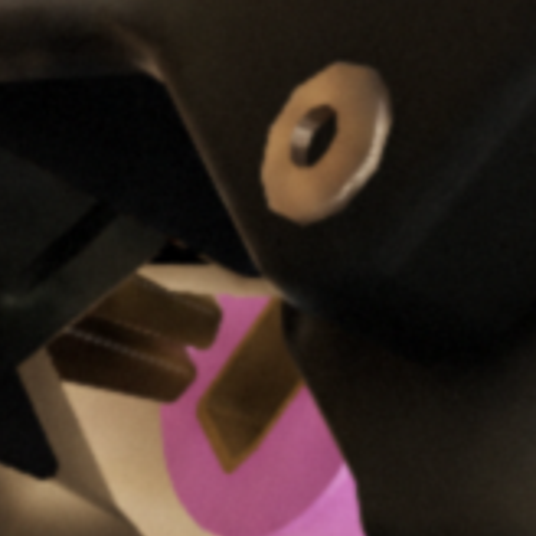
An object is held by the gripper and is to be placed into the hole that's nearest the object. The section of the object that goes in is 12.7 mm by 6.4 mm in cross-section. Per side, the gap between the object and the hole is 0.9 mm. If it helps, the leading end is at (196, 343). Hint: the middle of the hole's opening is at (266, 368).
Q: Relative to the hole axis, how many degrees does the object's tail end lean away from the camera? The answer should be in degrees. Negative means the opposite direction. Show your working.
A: If it were straight, the object would be seen about 56° from end-on
It's seen about 56° from end-on
Its tail end leans 56 - 56 = 0°
Answer: 0
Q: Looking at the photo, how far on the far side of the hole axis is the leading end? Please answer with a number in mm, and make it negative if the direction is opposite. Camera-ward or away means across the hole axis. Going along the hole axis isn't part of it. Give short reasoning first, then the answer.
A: Leading end at (196, 343), hole at (266, 368)
Gap along the axis ≈ 8.9 mm
Pushed straight in, it lands at (284, 372)
Its miss has a component of 18.3 px closer to the camera
Scale that way ≈ 7.47 px/mm
Offset = 18.3 / 7.47 = 2.4 mm
Answer: -2.4
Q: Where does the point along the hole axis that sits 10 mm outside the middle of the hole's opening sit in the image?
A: (168, 336)
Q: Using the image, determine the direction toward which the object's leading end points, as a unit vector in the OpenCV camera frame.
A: [0.83, 0.31, 0.46]
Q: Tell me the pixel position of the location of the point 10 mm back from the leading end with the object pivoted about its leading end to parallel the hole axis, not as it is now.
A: (93, 310)
